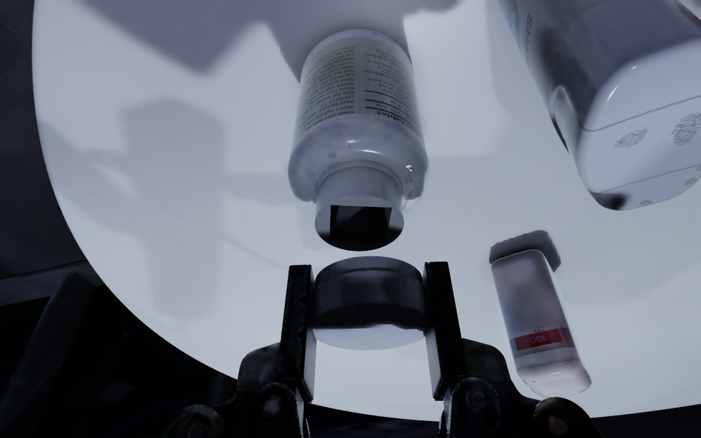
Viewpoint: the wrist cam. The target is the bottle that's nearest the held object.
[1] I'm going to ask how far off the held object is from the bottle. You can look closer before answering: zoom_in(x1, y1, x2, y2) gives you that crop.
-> zoom_in(280, 140, 500, 360)
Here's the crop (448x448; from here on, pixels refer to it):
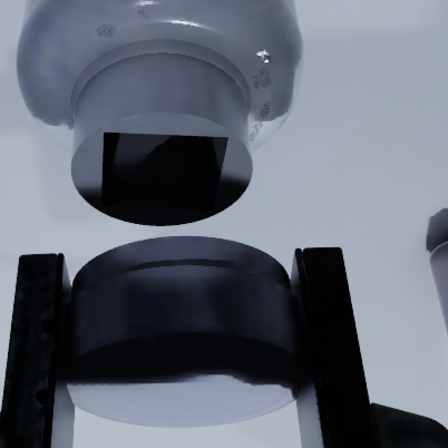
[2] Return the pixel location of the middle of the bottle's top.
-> [161, 173]
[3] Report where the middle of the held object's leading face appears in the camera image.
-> [180, 292]
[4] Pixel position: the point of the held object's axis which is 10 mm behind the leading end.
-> [182, 347]
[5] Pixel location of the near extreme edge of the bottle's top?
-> [159, 111]
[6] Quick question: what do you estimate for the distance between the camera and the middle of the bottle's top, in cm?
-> 14.9 cm
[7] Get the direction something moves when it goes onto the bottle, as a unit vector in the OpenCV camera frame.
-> [0.00, -0.77, 0.64]
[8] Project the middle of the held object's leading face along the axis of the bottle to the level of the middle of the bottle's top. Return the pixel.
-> [177, 196]
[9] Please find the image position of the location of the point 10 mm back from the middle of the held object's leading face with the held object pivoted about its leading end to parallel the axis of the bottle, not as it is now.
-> [182, 346]
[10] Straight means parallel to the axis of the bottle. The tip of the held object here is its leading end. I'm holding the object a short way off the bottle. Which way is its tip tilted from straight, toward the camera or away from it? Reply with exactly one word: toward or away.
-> toward
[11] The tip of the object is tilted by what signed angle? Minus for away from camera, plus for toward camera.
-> +3°
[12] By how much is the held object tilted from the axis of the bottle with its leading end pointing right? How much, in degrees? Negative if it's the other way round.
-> 0
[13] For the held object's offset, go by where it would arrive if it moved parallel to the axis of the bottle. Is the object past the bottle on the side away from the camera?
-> Yes
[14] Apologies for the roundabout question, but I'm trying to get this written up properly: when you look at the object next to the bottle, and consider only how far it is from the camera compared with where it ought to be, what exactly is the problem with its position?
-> It's too far from the camera
